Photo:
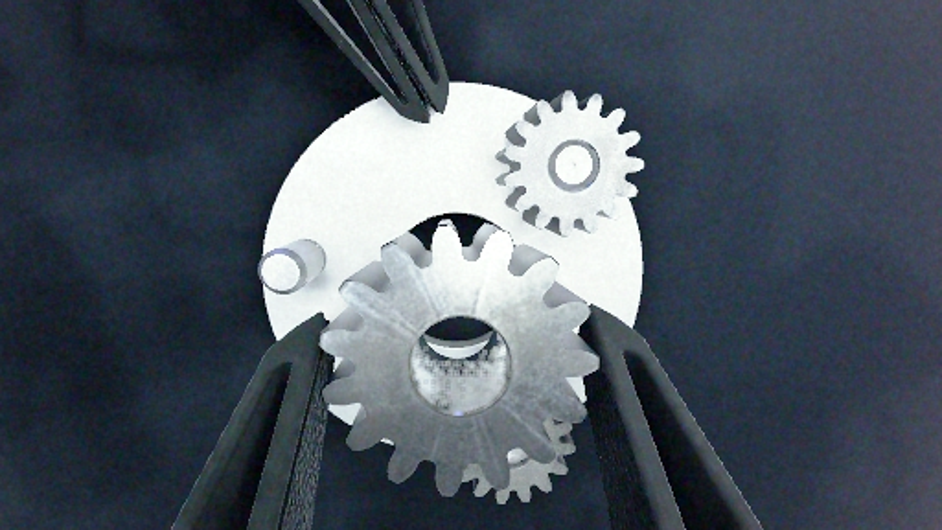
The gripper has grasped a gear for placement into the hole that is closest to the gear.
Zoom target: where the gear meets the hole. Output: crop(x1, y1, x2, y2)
crop(250, 100, 600, 450)
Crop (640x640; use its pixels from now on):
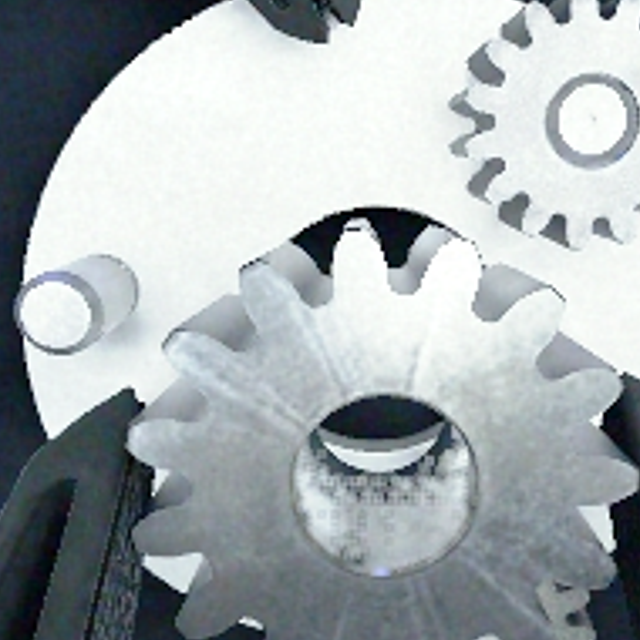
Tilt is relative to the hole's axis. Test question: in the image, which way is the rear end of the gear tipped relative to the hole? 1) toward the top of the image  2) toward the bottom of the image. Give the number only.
1
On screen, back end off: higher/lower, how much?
Higher, 4°
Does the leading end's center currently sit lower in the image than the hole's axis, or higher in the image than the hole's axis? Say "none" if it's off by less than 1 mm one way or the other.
Higher
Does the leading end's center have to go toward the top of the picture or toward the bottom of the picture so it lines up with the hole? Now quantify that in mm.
7.5 mm down
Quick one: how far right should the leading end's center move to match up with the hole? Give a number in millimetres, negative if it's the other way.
+0.9
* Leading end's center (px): [379, 406]
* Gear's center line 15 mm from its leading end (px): [381, 445]
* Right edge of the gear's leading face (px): [566, 404]
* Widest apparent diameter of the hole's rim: 254 px
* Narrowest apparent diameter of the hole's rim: 245 px
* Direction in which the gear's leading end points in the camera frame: [-0.04, -0.12, 0.99]
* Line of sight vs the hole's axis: 13°
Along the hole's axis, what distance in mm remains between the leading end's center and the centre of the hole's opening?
Can't tell exactly when looking along the axis: probably 58 to 76 mm. A look from the side would help.
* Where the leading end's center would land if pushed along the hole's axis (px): [372, 296]
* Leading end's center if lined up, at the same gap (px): [387, 469]
